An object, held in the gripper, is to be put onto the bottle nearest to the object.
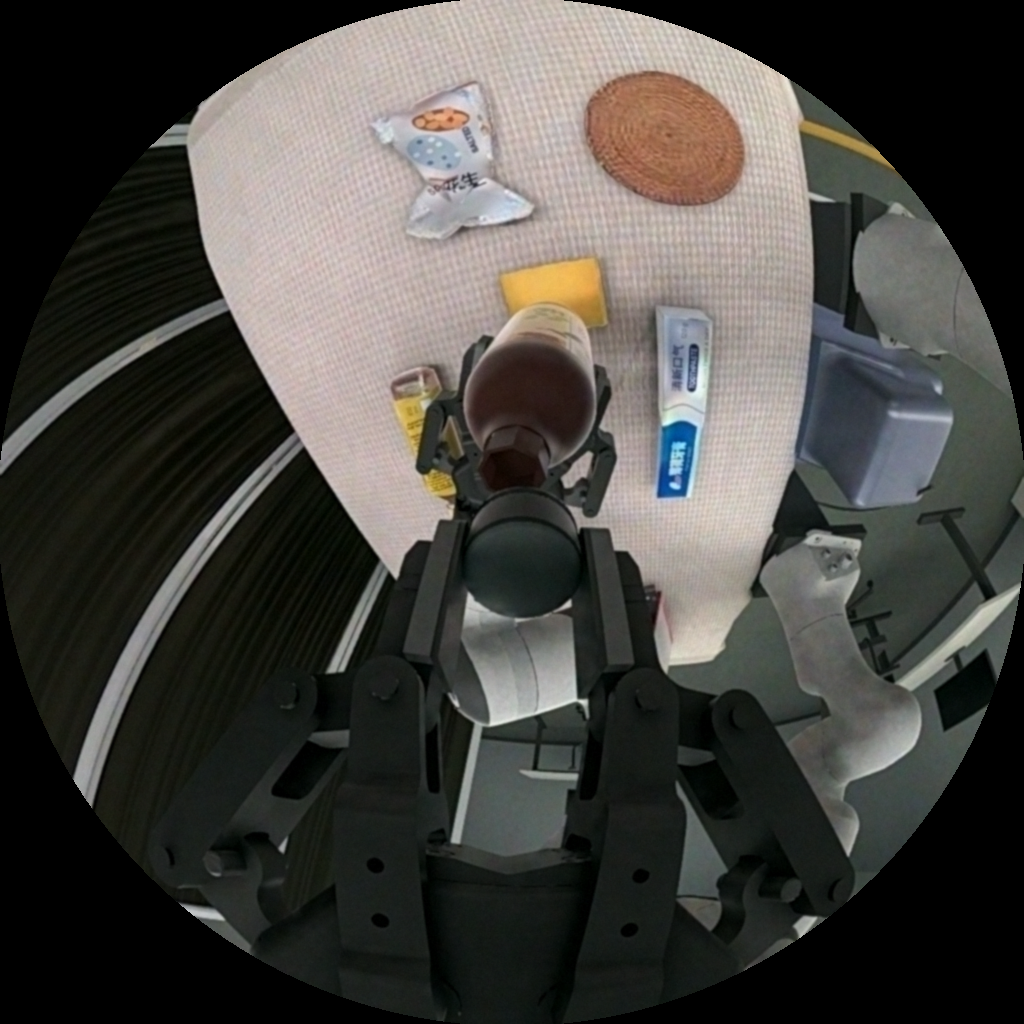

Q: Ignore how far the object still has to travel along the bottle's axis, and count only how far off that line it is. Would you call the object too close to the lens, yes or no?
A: Yes
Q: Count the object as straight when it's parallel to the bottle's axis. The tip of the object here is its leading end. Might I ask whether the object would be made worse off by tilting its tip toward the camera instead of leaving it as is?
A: No
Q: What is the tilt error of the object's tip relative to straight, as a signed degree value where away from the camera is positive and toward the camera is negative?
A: +18°
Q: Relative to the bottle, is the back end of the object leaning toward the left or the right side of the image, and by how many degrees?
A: Toward the right side, 2 degrees
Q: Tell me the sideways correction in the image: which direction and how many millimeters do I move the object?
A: Left, 7 mm
